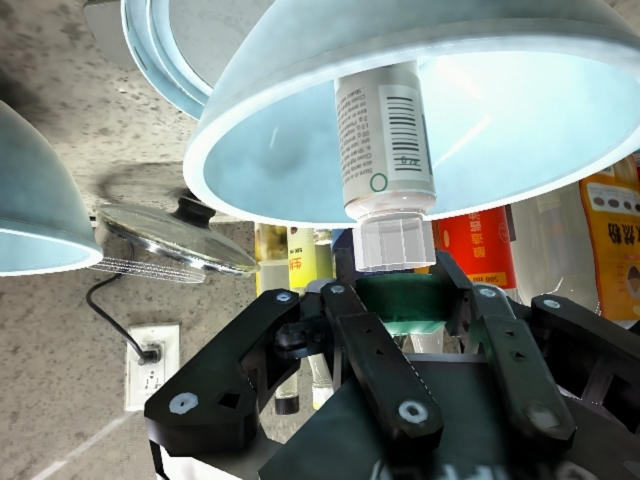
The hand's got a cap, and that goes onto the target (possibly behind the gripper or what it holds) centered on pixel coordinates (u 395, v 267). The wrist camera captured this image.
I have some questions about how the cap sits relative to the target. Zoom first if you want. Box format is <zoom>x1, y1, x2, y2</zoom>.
<zoom>280, 240, 460, 420</zoom>
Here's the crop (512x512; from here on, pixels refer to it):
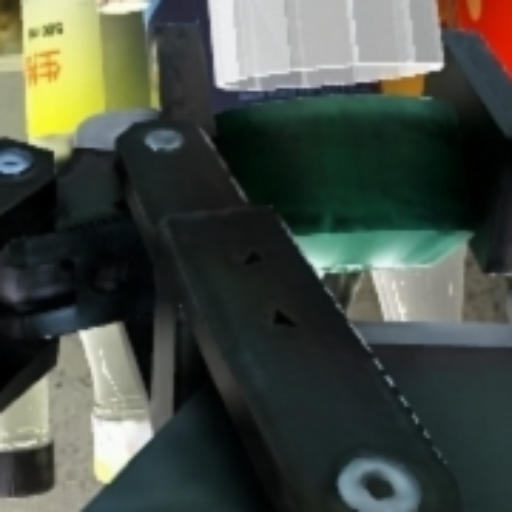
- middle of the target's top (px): (328, 76)
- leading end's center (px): (319, 116)
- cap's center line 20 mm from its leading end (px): (334, 249)
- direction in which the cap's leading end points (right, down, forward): [-0.05, -0.95, 0.31]
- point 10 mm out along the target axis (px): (335, 142)
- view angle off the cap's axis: 79°
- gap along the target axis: 5.9 mm
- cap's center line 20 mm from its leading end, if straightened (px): (333, 249)
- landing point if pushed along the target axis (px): (315, 79)
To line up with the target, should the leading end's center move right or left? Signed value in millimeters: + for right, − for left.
+1.9
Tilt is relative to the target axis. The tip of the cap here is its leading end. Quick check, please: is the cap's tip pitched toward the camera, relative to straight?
No
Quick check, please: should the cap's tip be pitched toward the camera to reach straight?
Yes
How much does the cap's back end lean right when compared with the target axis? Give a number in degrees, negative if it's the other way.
0
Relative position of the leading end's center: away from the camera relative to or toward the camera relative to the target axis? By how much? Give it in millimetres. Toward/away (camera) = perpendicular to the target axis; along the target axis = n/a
Can't tell exactly from this view: somewhere between 7.0 mm toward and 15.0 mm away. A closer look or another angle would help.
